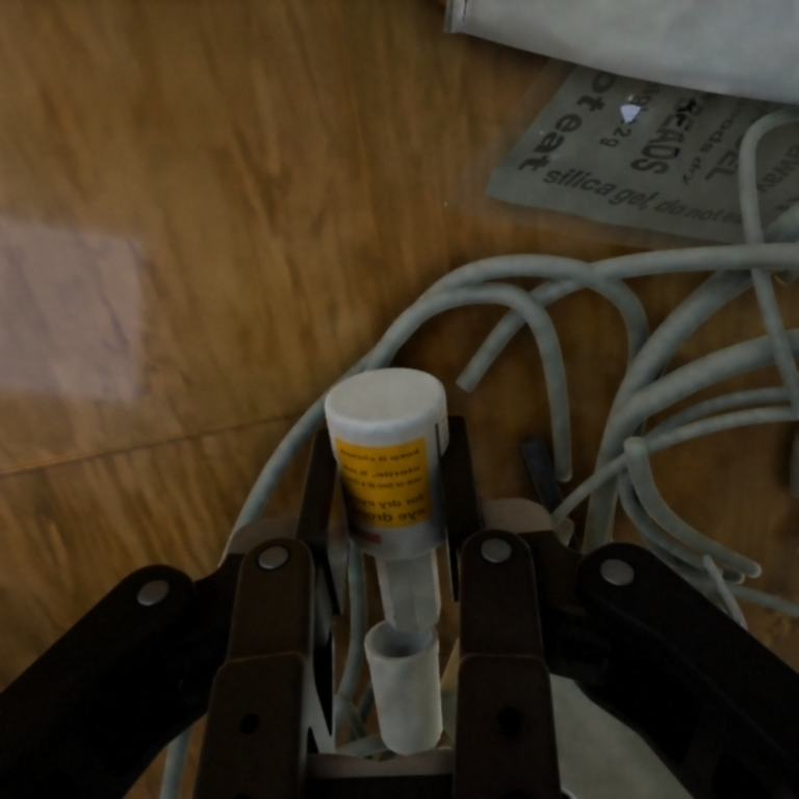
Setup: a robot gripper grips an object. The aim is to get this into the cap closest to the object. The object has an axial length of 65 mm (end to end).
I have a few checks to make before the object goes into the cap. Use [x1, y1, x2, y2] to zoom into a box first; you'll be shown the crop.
[220, 350, 560, 690]
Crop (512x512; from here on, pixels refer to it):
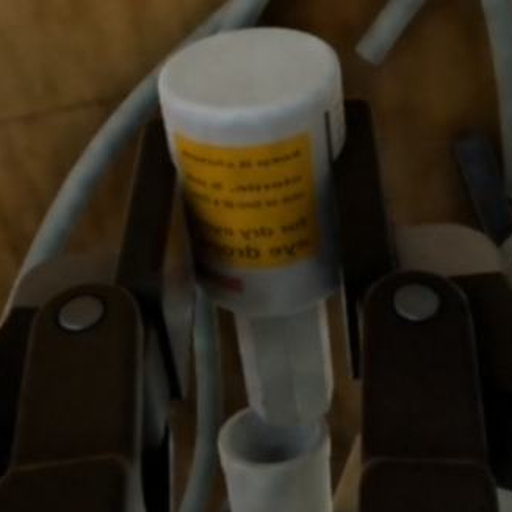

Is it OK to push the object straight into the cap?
Not yet. Swing the object's rear end 15° away from the viewer, pivoting on its leading end. Shift the object 3.9 mm to the left. Then guide it straight in.

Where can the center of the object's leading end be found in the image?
[291, 393]

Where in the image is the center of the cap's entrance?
[273, 432]

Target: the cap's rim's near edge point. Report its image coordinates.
[275, 463]

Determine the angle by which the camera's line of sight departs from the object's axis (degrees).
42

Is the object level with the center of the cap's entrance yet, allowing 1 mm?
No

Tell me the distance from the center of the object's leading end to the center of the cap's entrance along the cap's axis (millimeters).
7.4

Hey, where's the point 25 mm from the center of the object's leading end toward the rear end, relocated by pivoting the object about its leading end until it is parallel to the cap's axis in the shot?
[277, 260]

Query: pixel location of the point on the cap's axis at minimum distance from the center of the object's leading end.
[269, 395]

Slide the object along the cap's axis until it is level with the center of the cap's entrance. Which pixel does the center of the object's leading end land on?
[295, 431]
